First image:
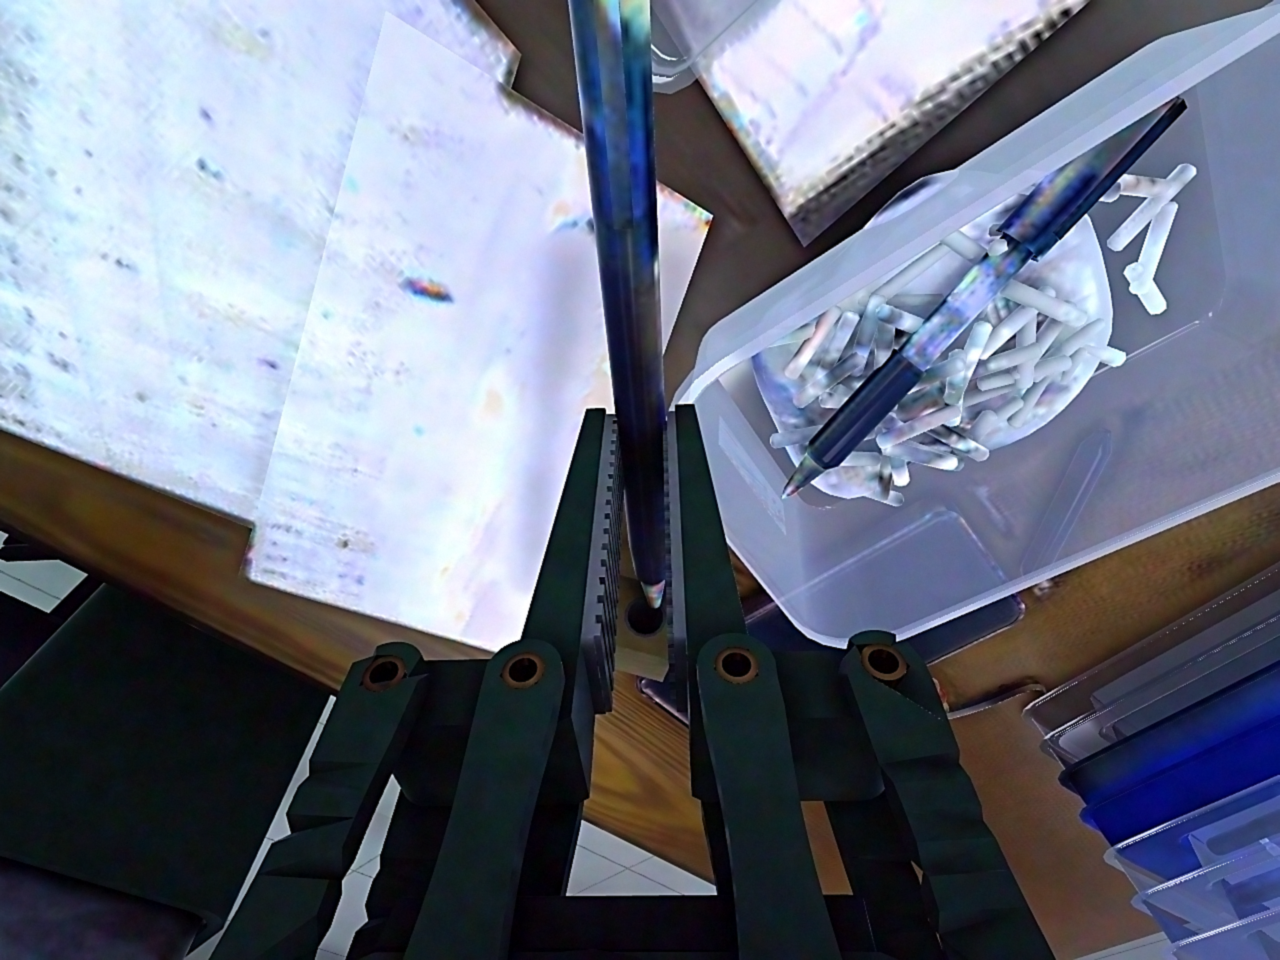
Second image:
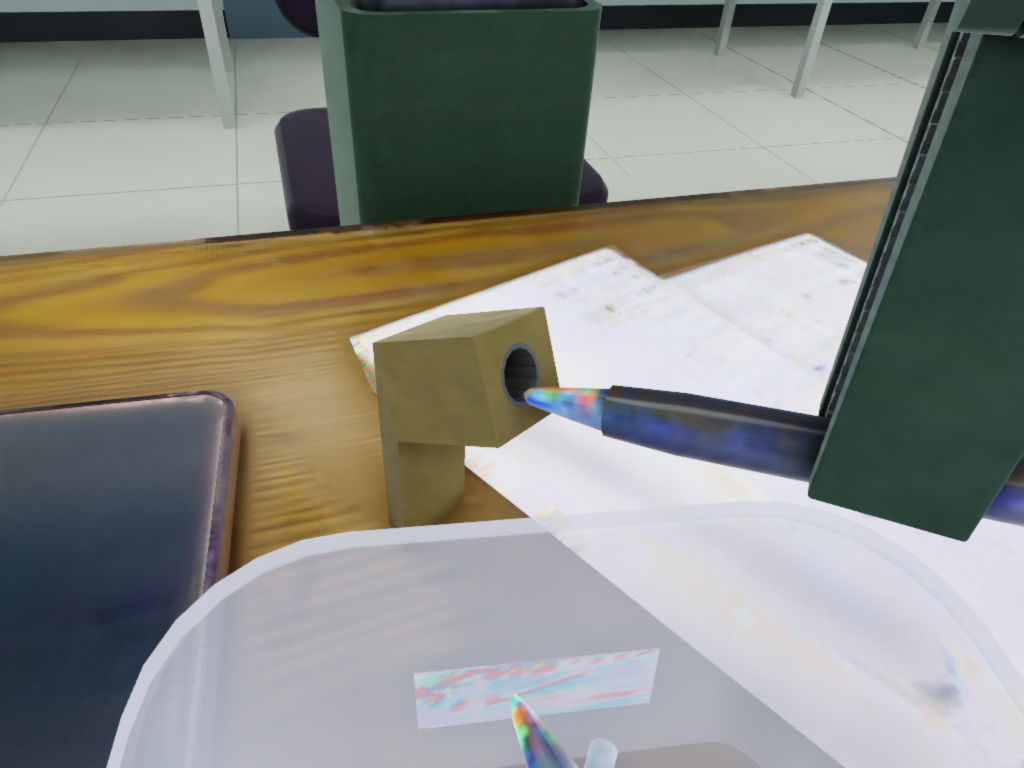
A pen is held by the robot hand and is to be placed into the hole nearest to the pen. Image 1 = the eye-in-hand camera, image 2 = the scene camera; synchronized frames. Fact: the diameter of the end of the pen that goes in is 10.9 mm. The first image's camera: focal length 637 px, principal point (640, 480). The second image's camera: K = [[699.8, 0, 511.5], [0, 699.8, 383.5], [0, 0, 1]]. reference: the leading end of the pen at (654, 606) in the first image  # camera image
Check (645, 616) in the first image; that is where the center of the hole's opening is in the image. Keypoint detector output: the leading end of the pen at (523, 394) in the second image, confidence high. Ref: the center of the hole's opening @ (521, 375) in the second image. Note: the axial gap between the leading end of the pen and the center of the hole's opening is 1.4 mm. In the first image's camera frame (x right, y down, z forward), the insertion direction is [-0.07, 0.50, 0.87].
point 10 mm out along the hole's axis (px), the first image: (647, 606)
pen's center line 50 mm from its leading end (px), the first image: (646, 498)
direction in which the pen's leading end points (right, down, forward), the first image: [0.06, 0.72, 0.69]
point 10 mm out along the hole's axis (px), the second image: (560, 374)
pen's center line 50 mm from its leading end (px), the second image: (777, 441)
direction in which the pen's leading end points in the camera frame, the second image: [-0.91, -0.16, 0.38]
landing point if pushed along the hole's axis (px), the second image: (518, 394)
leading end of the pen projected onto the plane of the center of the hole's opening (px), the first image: (654, 607)
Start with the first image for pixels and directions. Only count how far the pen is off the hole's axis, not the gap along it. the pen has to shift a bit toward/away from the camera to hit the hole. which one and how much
toward, 4 mm
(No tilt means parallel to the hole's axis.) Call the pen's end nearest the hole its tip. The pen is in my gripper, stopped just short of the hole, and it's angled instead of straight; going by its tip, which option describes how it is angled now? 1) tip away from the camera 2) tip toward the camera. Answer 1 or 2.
2
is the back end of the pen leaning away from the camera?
yes
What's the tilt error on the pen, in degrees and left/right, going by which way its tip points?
11° right
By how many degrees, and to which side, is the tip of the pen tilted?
11° to the right
